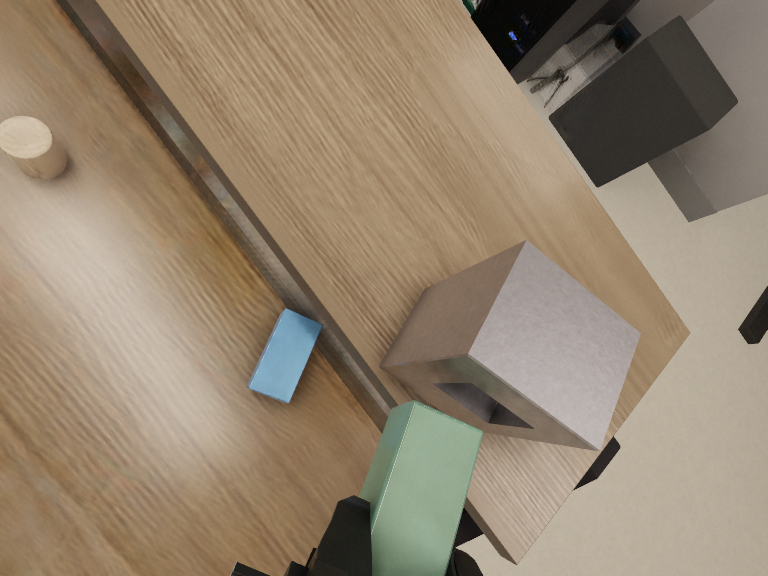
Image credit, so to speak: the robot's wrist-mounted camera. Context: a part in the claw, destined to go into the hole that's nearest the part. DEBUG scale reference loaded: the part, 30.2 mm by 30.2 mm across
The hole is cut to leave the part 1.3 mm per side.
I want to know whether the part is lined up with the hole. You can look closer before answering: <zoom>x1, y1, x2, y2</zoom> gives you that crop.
<zoom>270, 176, 670, 576</zoom>
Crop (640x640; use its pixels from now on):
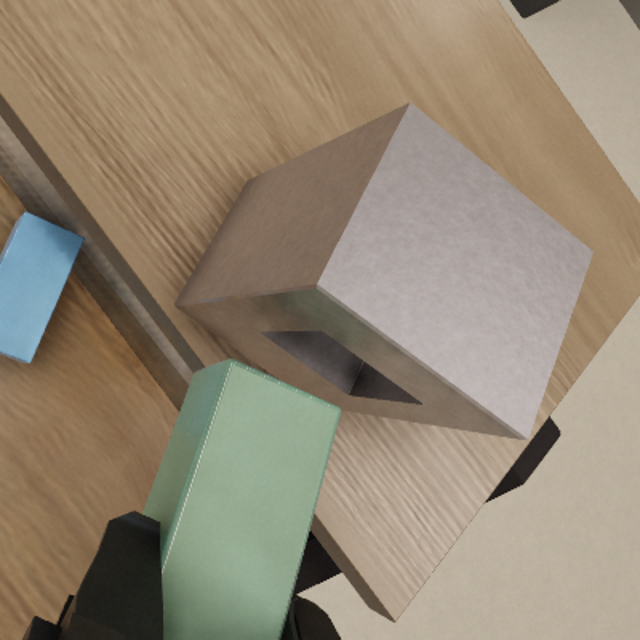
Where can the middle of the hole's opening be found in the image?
[336, 366]
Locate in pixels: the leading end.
[264, 387]
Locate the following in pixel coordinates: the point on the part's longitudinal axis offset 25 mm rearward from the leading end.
[232, 488]
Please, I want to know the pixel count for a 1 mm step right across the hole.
4.1
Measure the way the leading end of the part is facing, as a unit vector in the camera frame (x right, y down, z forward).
[0.35, -0.83, 0.43]
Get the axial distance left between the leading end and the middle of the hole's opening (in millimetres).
14.3
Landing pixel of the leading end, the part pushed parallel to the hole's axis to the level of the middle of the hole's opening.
[289, 338]
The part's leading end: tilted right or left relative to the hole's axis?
Left
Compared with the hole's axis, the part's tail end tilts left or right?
Right
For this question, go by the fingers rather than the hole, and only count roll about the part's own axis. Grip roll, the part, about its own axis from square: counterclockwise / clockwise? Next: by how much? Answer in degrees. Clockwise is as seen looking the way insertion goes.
0 degrees
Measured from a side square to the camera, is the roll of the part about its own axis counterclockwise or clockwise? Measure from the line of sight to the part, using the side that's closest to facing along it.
Clockwise
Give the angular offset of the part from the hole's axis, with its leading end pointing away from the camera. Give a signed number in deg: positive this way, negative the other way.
1
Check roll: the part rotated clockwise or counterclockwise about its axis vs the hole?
Counterclockwise
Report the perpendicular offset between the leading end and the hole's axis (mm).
13.7
